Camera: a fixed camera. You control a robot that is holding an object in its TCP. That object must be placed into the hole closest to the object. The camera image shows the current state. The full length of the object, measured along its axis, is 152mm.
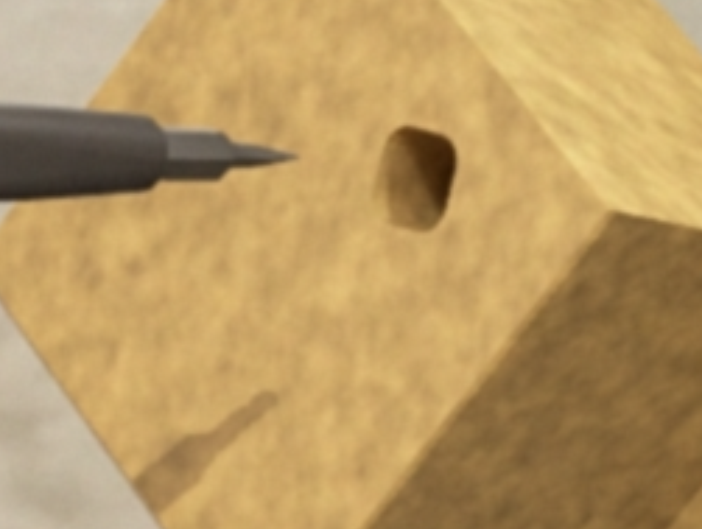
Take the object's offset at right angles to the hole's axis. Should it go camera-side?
No.
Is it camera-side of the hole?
Yes.
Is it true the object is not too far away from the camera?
Yes
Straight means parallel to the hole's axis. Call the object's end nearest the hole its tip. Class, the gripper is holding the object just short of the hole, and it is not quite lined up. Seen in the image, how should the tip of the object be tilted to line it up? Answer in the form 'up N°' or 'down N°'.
down 8°
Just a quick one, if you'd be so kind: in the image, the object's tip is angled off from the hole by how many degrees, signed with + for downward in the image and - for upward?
-8°
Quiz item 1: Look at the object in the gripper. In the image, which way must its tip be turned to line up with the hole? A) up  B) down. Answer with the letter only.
B
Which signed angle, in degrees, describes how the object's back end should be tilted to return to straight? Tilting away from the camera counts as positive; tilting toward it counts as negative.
-8°
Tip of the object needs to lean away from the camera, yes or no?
Yes
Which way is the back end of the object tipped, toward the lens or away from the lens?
Away from the lens
